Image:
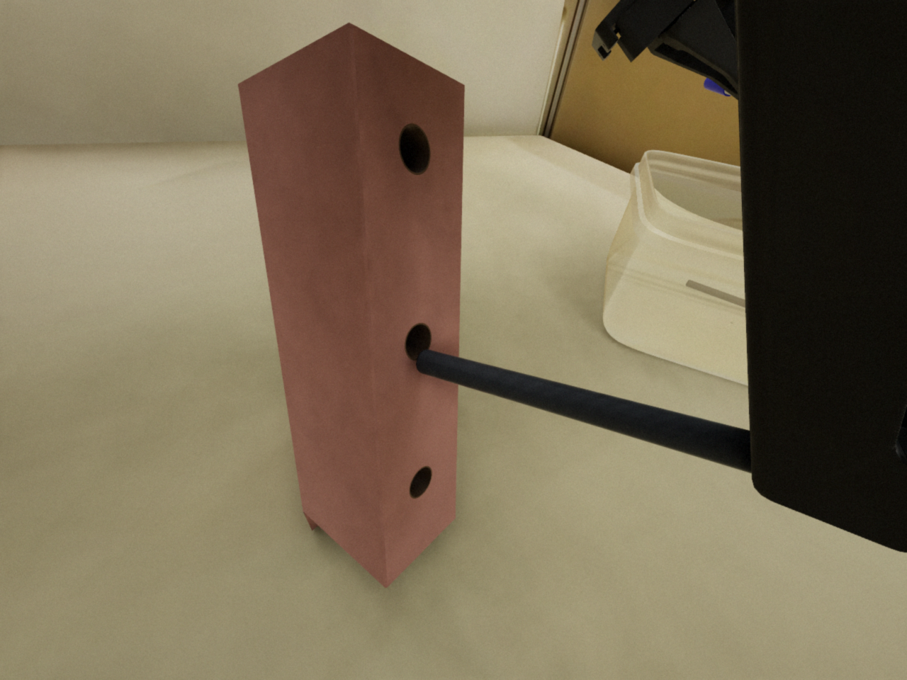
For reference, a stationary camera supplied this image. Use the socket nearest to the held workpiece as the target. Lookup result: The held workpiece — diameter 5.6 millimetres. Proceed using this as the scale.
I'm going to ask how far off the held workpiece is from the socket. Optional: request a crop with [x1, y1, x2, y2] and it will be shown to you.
[360, 290, 540, 470]
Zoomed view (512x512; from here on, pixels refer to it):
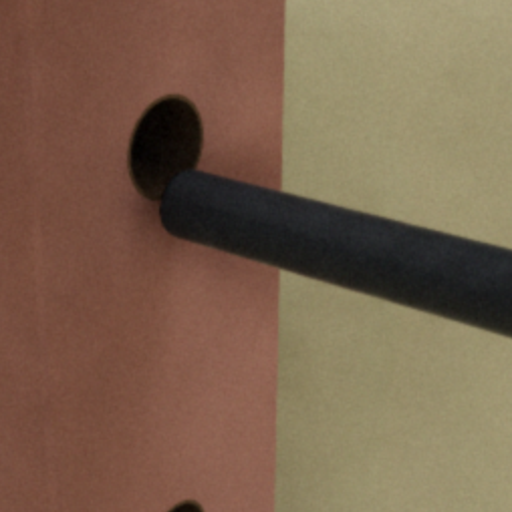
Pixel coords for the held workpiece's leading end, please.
(180, 202)
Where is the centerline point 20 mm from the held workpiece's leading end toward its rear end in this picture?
(409, 265)
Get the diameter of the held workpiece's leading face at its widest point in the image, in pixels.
71 px
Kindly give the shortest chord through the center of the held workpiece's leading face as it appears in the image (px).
42 px
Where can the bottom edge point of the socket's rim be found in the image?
(152, 195)
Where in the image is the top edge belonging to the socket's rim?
(181, 99)
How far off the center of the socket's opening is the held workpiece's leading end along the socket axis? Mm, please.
2.4 mm
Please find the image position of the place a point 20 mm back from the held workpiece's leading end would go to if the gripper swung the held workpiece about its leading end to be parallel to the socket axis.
(400, 273)
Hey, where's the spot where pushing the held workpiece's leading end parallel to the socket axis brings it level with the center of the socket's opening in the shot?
(159, 195)
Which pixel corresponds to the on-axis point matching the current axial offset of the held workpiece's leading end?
(188, 153)
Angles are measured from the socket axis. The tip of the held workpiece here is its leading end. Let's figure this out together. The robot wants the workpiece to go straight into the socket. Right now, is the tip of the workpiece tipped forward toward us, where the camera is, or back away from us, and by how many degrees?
Forward toward us, 3.5 degrees.
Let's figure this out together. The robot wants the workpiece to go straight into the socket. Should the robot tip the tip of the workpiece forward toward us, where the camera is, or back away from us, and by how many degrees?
Back away from us, 3.5 degrees.
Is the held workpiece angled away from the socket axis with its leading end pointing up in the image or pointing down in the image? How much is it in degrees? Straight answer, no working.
Down, 1.9°
